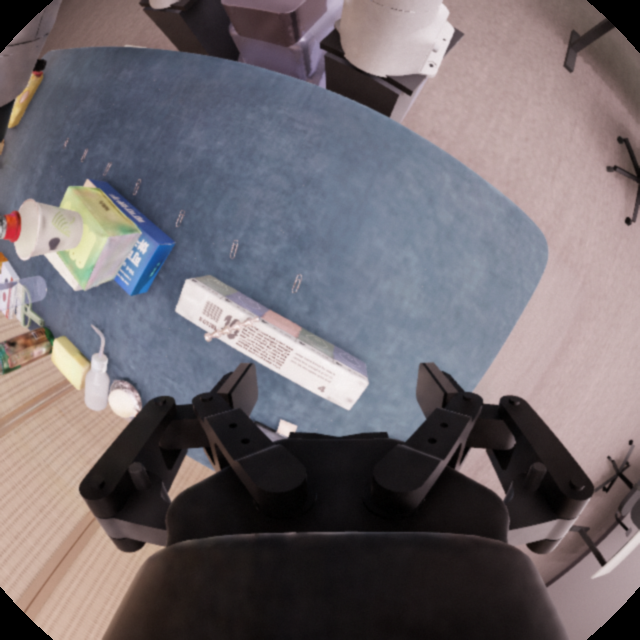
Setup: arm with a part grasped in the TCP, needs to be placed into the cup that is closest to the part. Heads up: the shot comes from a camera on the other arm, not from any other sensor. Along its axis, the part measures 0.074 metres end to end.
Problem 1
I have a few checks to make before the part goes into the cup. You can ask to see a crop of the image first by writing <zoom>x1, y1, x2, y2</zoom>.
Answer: <zoom>0, 160, 120, 280</zoom>
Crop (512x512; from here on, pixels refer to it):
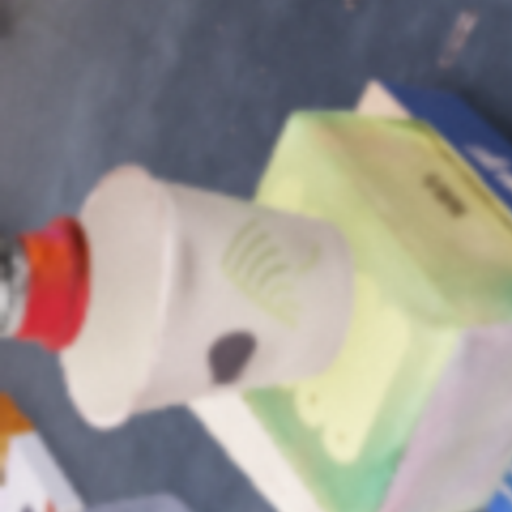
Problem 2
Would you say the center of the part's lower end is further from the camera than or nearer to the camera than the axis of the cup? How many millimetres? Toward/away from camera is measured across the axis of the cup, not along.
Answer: Unclear from this view: probably between 5.0 mm nearer and 8.0 mm further. I'd look again from closer, or from another side.
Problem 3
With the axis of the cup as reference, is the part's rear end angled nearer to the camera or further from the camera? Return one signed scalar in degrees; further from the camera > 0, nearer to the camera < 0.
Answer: 2.0
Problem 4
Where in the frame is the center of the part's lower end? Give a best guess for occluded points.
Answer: [68, 282]
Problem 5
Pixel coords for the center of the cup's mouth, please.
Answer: [109, 296]
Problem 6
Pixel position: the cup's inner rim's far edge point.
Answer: [62, 297]
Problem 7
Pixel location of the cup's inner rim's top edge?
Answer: [122, 174]
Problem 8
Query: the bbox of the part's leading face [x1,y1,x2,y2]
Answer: [46, 216, 93, 348]
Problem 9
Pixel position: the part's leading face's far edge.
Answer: [46, 283]
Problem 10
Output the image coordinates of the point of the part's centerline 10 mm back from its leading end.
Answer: [41, 284]
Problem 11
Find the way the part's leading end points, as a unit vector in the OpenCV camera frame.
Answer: [0.09, -0.26, 0.96]
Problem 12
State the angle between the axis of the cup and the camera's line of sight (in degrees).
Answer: 60.9°
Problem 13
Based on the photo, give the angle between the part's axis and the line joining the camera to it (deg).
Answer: 64.9°
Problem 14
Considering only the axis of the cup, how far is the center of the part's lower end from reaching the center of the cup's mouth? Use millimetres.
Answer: 13.5 mm
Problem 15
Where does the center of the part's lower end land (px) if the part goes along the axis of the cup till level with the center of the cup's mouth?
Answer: [104, 281]
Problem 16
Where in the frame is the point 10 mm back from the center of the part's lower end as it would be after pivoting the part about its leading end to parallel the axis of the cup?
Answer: [41, 283]
